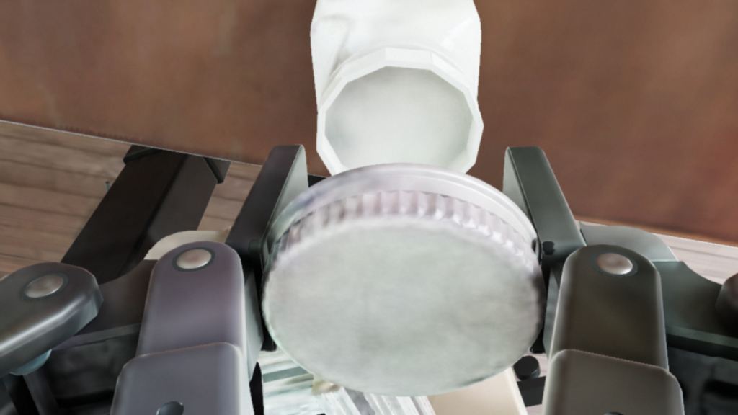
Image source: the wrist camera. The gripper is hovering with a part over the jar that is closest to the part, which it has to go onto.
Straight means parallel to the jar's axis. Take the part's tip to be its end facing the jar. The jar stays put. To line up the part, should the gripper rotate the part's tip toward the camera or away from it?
Rotate the tip 4° away from the camera.

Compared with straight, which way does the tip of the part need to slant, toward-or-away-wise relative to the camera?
Away from the camera

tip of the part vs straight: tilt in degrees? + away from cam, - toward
-4°

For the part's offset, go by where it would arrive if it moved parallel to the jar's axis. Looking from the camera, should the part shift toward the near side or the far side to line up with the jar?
Far side
